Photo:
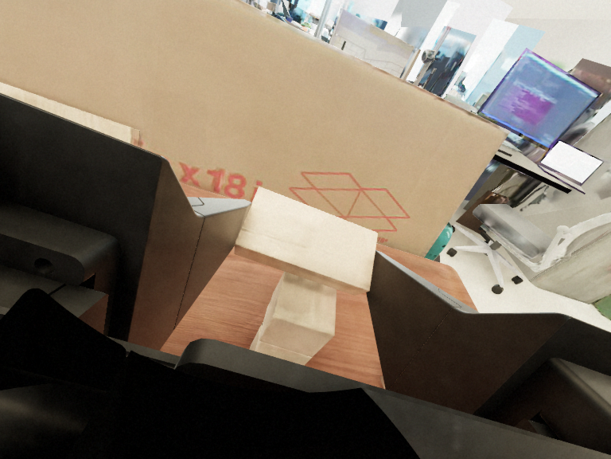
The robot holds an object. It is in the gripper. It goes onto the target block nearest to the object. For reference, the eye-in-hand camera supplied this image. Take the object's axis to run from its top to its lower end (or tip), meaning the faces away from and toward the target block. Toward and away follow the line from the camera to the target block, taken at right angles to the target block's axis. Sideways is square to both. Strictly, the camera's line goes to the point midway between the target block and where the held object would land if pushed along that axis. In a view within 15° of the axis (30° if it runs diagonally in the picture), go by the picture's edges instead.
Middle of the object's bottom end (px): (304, 247)
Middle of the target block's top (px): (308, 298)
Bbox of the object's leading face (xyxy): [233, 201, 364, 296]
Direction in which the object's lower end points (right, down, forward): [-0.28, 0.36, 0.89]
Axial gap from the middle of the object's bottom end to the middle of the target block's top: 16.8 mm
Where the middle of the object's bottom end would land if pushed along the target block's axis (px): (293, 268)
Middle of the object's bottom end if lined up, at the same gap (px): (322, 279)
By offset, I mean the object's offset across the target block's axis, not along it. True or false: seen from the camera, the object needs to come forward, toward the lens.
True
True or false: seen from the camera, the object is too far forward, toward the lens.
False
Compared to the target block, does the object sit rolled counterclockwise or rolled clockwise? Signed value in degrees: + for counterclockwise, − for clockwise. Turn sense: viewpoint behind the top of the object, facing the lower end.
0
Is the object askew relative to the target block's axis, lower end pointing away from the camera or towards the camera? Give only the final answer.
Away
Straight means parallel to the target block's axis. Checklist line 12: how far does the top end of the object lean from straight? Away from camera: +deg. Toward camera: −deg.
-23°
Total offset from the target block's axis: 18.4 mm
